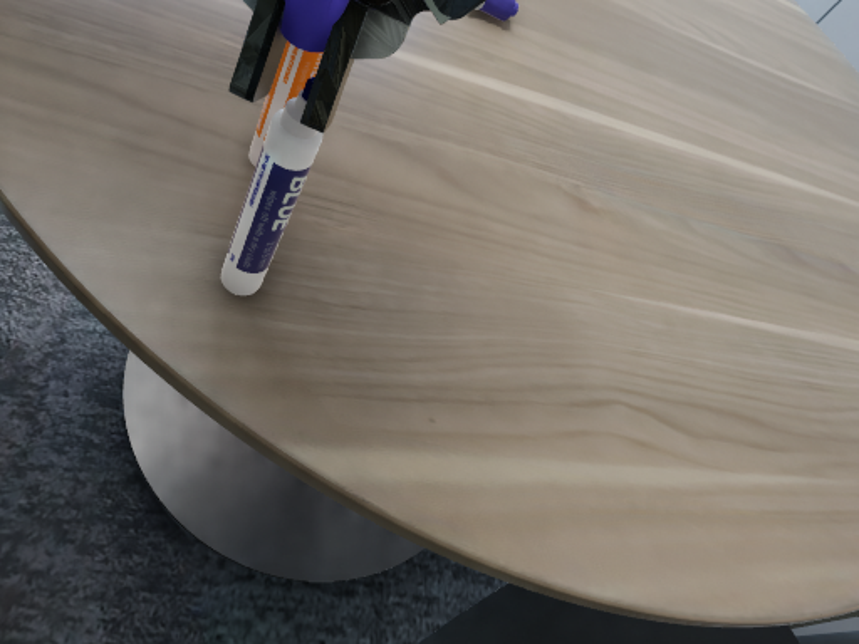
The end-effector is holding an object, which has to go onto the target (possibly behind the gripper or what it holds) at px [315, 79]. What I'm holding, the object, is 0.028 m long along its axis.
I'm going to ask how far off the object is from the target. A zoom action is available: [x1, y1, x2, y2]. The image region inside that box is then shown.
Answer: [200, 0, 370, 170]
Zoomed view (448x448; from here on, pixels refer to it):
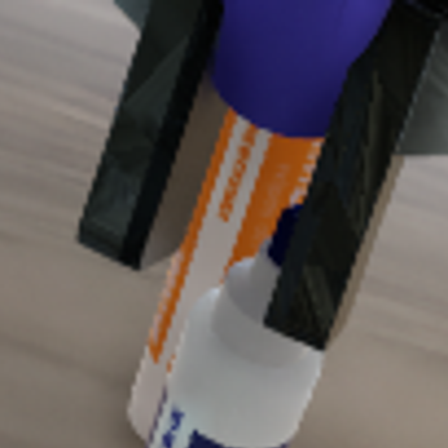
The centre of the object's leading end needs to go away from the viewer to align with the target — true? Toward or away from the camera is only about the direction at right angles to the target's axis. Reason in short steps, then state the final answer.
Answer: Bottom at (281, 92), target at (304, 211)
Gap along the axis ≈ 11.1 mm
Pushed straight on, it lands at (254, 171)
Its miss has a component of 15.3 px away from the viewer
Scale that way ≈ 5.39 px/mm
Offset = 15.3 / 5.39 = 2.8 mm
Answer: no
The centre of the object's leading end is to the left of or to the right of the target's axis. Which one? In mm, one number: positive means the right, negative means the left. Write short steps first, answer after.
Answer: Bottom at (281, 92), target at (304, 211)
Gap along the axis ≈ 11.1 mm
Pushed straight on, it lands at (254, 171)
Its miss has a component of 60.3 px to the left
Scale that way ≈ 8.99 px/mm
Offset = 60.3 / 8.99 = 6.7 mm
Answer: -6.7
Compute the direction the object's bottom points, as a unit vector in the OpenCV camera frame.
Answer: [-0.36, 0.53, 0.77]
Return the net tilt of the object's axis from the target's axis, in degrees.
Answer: 4 degrees
